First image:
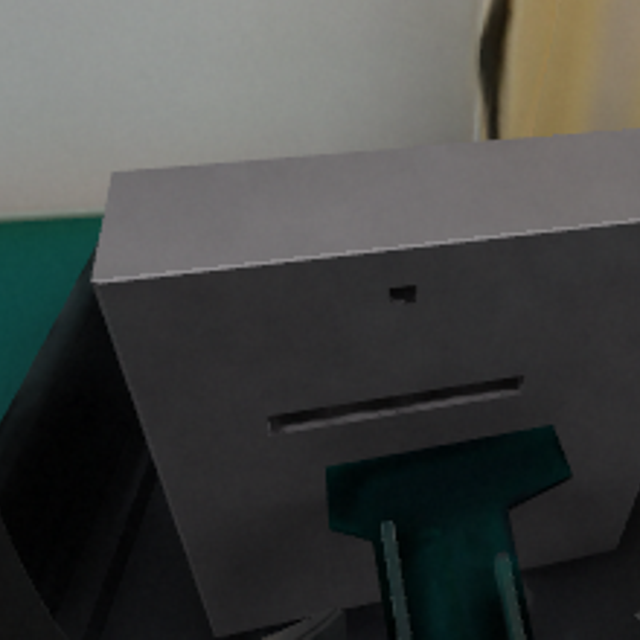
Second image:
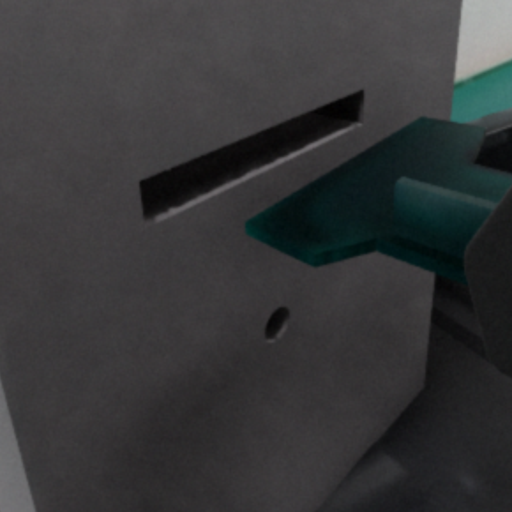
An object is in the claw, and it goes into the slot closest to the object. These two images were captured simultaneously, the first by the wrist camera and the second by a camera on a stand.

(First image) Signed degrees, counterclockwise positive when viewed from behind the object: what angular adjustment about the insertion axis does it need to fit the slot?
-3

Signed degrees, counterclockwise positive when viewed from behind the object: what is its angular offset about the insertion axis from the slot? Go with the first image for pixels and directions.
+3

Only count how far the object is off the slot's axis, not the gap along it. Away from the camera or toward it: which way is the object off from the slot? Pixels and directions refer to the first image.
away

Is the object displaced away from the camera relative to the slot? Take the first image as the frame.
Yes

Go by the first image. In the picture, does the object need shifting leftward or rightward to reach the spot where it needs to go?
It needs shifting leftward.
